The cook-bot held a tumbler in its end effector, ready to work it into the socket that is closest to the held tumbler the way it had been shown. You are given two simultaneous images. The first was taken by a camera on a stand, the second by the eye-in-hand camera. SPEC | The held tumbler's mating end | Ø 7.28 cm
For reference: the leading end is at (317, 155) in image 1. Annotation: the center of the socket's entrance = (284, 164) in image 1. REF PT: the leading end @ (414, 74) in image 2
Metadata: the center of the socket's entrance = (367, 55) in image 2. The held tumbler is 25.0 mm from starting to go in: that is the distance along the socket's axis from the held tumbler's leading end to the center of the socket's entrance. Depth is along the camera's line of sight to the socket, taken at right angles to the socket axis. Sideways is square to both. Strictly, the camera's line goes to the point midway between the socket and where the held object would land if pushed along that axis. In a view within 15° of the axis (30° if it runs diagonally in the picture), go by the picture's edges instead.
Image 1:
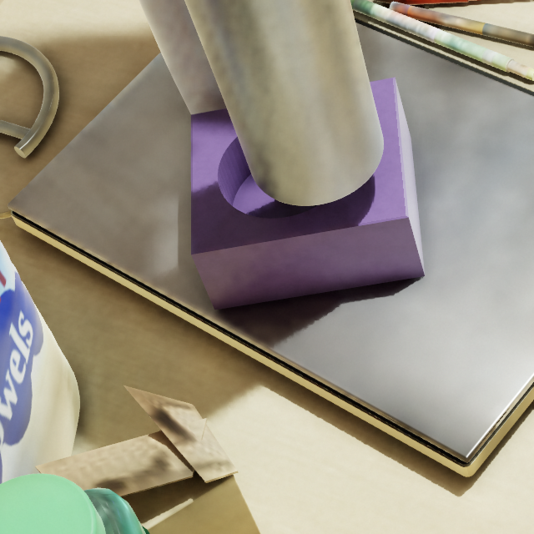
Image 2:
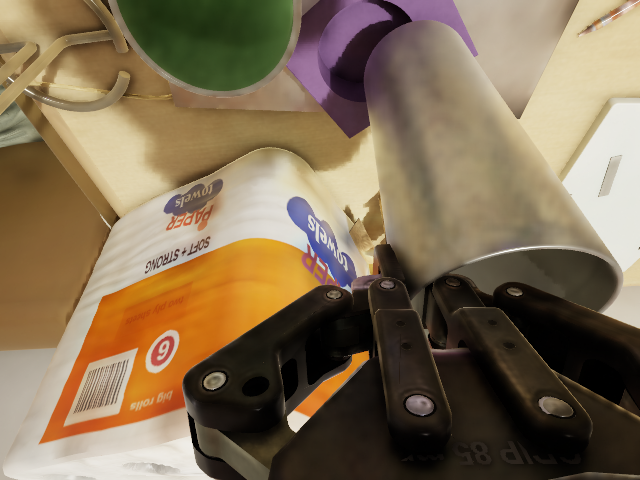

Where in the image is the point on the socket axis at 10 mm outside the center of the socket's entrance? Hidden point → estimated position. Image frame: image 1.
(280, 152)
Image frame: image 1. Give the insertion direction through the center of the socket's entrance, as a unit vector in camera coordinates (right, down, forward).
[0.23, 0.61, 0.76]
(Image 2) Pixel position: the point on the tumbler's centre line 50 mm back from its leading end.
(428, 112)
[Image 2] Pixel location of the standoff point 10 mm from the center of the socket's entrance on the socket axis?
(369, 62)
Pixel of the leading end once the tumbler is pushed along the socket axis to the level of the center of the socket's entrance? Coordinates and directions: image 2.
(408, 57)
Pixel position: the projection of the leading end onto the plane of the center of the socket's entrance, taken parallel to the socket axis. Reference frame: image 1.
(327, 185)
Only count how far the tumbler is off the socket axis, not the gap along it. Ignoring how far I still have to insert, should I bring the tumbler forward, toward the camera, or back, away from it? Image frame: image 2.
I should bring it forward.
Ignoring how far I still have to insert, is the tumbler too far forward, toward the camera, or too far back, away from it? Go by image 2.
It's too far back.
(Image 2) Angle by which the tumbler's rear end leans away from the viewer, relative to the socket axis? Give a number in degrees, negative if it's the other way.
0
